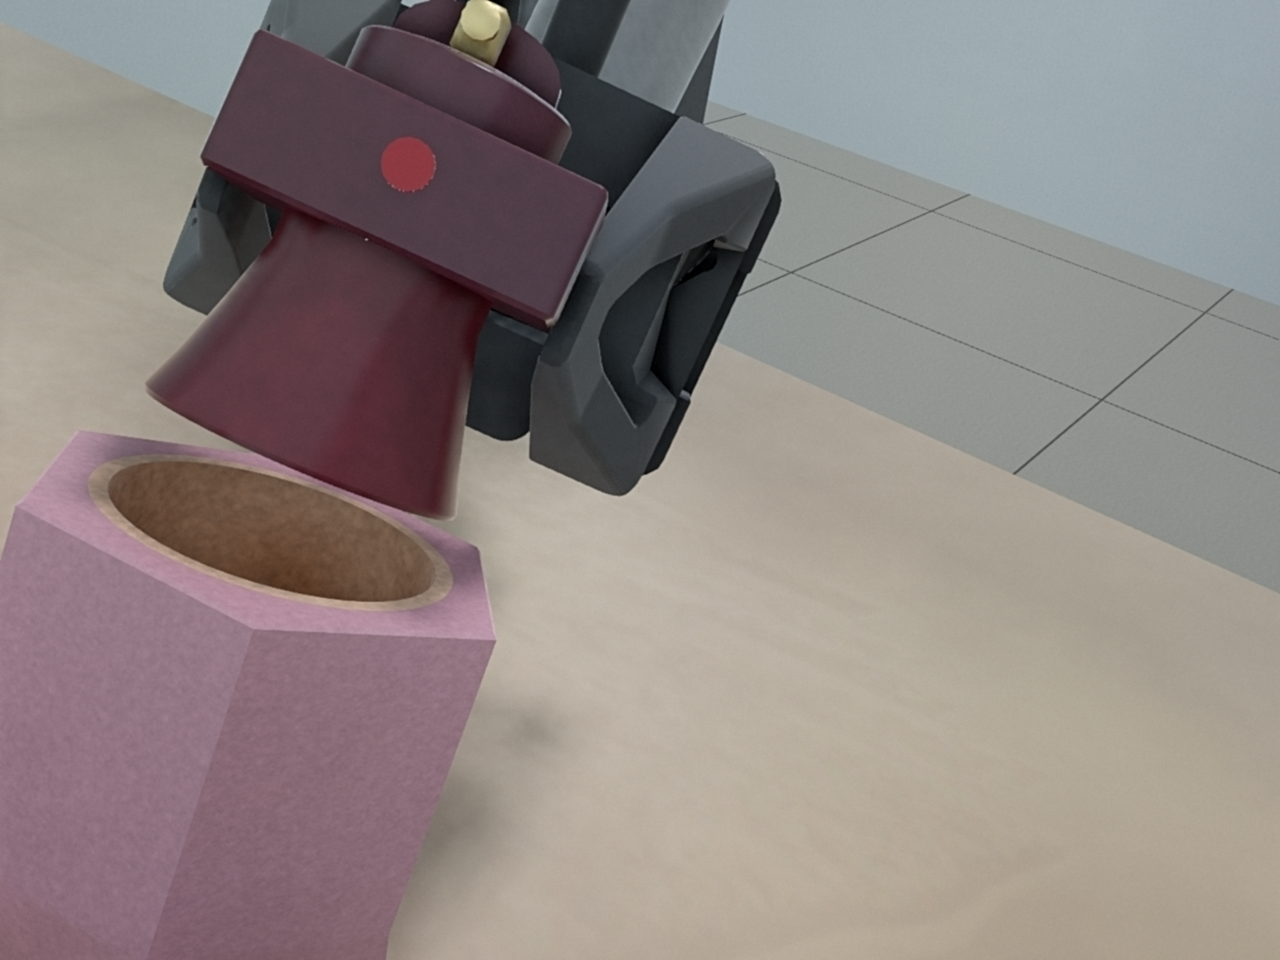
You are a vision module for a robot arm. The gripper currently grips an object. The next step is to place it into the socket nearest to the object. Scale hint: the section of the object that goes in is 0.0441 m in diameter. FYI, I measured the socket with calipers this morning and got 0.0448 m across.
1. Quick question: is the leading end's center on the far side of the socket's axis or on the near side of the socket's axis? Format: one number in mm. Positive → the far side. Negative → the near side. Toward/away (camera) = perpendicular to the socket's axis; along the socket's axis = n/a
-0.1
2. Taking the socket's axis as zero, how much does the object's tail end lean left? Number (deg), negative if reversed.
-6
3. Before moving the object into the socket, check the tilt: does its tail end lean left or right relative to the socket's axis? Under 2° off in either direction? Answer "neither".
Right
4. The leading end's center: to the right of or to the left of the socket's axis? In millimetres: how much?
0.2 mm right
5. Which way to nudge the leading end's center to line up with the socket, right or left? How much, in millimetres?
0.2 mm left
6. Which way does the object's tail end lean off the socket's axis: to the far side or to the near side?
Far side
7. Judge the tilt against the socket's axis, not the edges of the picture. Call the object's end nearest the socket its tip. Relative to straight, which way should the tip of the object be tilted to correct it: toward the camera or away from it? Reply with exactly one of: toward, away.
away
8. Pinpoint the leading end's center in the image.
(303, 453)
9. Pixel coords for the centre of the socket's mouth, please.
(277, 527)
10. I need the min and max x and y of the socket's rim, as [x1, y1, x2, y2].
[107, 461, 436, 601]
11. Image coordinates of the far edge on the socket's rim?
(292, 481)
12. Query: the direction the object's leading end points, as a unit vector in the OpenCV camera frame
[-0.41, 0.91, 0.03]
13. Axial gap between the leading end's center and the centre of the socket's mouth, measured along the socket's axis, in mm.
11.0 mm
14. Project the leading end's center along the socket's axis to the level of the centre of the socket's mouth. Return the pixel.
(279, 528)
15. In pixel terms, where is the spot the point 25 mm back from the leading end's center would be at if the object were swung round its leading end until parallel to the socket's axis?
(359, 277)
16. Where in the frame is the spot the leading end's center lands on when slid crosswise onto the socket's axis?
(301, 452)
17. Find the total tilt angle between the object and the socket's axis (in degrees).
11
